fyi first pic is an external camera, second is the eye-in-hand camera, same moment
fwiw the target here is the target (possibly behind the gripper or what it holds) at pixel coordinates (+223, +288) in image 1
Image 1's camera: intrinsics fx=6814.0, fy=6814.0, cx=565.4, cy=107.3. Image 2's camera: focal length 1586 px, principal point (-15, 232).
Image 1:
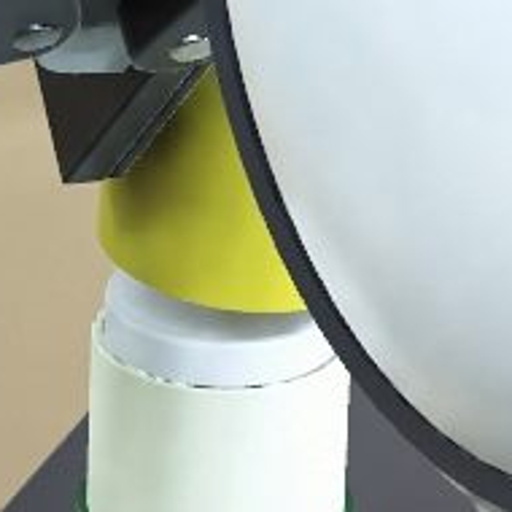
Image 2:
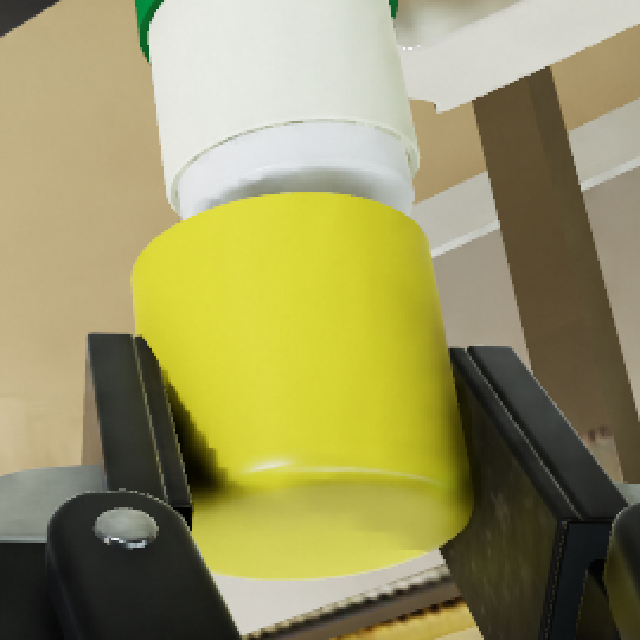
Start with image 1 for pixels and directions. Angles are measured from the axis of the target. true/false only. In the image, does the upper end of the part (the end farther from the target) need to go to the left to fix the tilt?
true
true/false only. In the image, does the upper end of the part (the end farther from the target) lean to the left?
false
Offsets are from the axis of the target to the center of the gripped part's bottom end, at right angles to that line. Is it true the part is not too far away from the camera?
No
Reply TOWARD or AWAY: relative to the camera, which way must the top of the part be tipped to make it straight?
AWAY
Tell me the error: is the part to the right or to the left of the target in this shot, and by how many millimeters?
To the right, 2.1 millimeters
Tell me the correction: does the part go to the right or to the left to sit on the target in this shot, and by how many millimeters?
To the left, 2.1 millimeters
